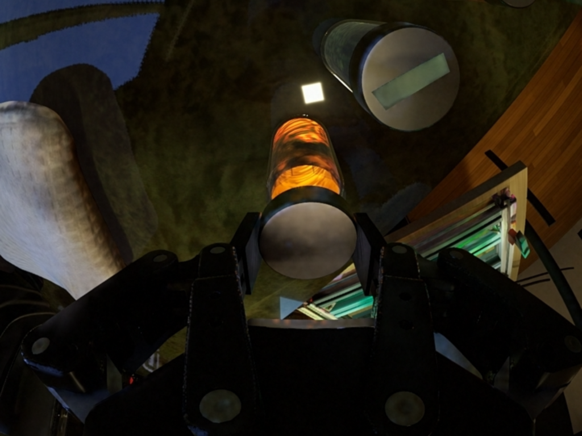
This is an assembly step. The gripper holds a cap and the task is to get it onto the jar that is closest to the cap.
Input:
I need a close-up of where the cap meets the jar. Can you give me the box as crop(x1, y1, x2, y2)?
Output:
crop(260, 140, 410, 290)
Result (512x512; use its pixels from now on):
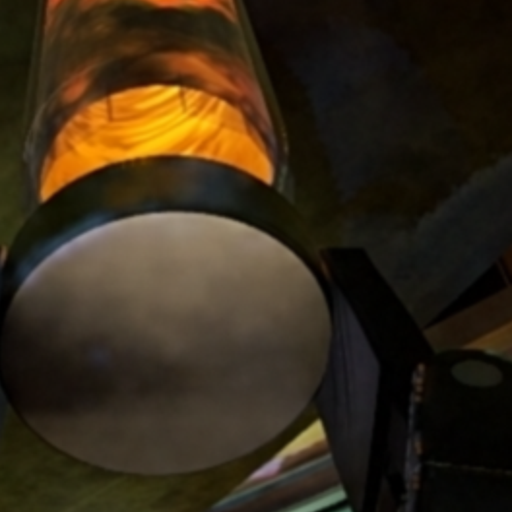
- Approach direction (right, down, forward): [-0.04, -0.69, 0.73]
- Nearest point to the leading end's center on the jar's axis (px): (168, 276)
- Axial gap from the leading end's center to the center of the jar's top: 11.0 mm
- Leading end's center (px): (162, 301)
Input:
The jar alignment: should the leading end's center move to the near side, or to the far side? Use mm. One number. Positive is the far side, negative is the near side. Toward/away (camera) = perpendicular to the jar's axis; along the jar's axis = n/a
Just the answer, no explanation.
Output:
-4.6
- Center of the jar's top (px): (161, 223)
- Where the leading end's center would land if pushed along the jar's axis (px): (156, 247)
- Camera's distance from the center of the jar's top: 12.9 cm
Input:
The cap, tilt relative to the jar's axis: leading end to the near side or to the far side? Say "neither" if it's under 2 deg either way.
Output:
Far side
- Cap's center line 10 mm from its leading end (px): (168, 347)
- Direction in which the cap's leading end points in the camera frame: [-0.03, -0.57, 0.82]
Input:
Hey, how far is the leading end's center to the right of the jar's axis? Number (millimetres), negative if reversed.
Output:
-1.2
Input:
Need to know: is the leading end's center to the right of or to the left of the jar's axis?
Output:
Left
